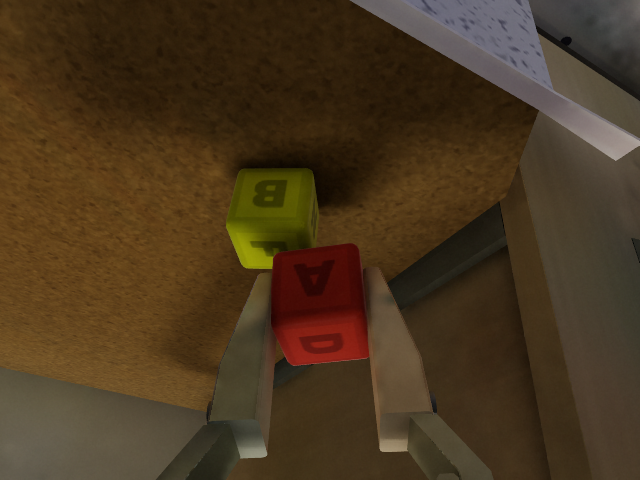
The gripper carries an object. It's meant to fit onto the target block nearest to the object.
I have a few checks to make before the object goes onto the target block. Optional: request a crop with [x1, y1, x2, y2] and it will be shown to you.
[120, 130, 450, 460]
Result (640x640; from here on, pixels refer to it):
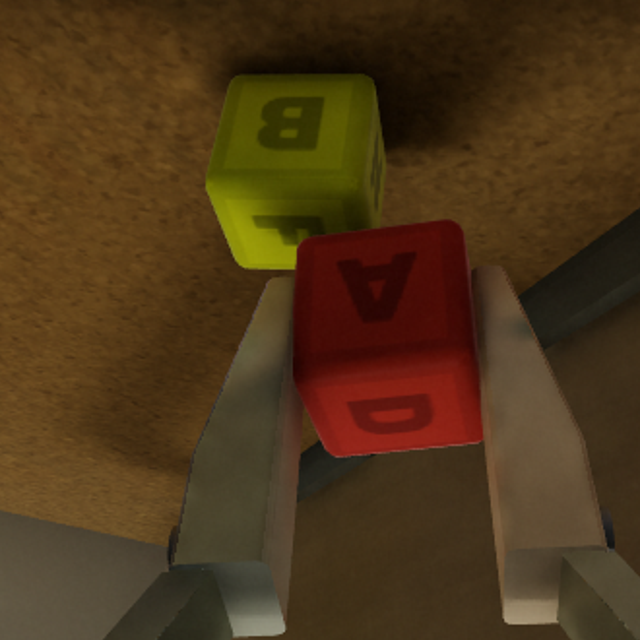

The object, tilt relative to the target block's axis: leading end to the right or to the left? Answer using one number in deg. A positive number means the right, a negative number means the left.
-5

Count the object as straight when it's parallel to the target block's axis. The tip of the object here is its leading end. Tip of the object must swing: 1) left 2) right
2

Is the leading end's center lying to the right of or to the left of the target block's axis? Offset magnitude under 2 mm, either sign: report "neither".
right

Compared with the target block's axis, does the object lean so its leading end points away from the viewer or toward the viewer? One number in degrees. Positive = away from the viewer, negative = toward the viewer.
+6

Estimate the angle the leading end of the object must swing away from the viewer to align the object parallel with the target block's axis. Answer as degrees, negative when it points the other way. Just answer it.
-6

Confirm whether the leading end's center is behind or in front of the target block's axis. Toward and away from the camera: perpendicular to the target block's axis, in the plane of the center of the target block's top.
in front

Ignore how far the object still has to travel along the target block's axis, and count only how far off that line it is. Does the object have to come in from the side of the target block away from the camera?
No

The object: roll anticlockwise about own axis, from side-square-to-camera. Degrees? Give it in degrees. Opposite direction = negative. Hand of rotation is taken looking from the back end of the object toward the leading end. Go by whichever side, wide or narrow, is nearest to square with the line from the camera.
+9

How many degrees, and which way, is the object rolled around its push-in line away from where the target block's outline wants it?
5° counterclockwise.

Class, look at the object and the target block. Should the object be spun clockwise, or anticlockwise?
clockwise

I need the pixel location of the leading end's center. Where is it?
(390, 272)

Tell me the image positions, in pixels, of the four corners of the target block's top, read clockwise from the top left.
(204, 188), (355, 190), (372, 273), (238, 271)

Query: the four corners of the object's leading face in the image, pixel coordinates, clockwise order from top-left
(297, 233), (458, 212), (474, 307), (332, 324)

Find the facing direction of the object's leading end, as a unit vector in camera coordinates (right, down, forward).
[-0.02, -0.75, 0.66]

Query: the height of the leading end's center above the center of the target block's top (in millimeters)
8.7 mm

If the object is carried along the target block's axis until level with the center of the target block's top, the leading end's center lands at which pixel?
(393, 239)

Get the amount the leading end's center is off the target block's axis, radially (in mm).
22.5 mm
